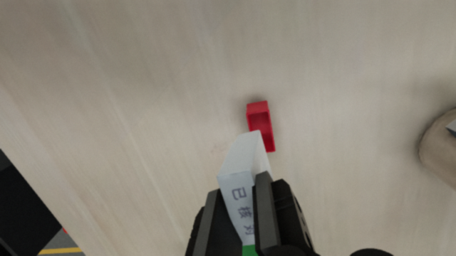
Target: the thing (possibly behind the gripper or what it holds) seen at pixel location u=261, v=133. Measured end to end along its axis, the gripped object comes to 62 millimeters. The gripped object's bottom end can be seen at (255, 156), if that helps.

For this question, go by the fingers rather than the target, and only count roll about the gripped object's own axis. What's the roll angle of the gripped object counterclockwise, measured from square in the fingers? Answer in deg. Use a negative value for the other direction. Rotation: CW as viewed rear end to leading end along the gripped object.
-9
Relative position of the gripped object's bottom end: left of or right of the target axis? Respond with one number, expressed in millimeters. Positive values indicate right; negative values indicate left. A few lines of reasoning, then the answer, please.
Leading end at (255, 156), target at (261, 133)
Gap along the axis ≈ 27.7 mm
Pushed straight in, it lands at (255, 136)
Its miss has a component of 6.2 px left
Scale that way ≈ 1.29 px/mm
Offset = 6.2 / 1.29 = 4.8 mm
Final answer: -4.8
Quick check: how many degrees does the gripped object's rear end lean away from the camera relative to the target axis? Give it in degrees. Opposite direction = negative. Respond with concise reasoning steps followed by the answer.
Leading end at (255, 156)
50 mm back along its center line: (247, 194)
If it were straight, that would be at (257, 214)
The difference has a component of 17.4 px toward the camera
At about 1.61 px/mm, that's 17.4 / 1.61 = 10.8 mm
Its rear end leans asin(10.8 / 50) = 12° that way, so its leading end points away from the camera
Final answer: -12
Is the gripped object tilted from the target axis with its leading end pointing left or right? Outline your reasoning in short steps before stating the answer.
Leading end at (255, 156)
50 mm back along its center line: (247, 194)
If it were straight, that would be at (257, 214)
The difference has a component of 8.2 px left
At about 2.15 px/mm, that's 8.2 / 2.15 = 3.8 mm
Its rear end leans asin(3.8 / 50) = 4° that way, so its leading end points right
Final answer: Right
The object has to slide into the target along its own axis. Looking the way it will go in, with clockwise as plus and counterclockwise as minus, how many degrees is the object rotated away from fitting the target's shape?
-6°
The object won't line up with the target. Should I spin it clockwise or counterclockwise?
Spin it 6° clockwise.
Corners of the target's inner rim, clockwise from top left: (247, 114), (268, 110), (274, 150), (255, 153)
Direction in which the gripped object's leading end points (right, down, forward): [0.19, -0.23, 0.95]
